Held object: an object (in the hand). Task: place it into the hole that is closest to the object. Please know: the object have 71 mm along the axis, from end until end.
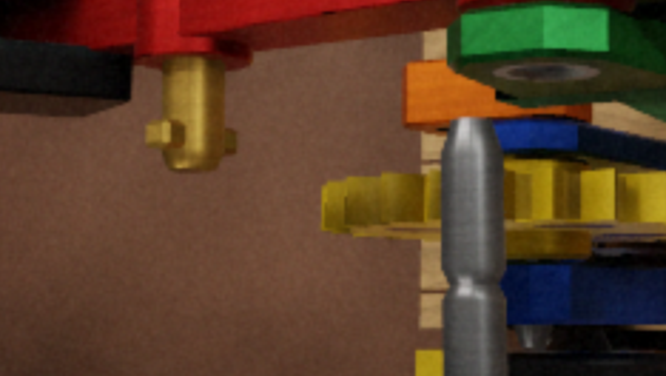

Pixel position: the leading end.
(471, 119)
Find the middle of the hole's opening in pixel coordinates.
(546, 71)
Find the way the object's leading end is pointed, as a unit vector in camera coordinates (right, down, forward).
[-0.02, -0.99, 0.12]
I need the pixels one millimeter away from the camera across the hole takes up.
1.5
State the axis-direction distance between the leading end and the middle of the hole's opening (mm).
5.7
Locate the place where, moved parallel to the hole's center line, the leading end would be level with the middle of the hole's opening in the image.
(471, 68)
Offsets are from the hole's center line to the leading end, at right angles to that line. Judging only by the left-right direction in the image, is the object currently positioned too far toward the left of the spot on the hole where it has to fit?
Yes
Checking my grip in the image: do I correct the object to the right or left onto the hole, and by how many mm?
Right, 8.3 mm
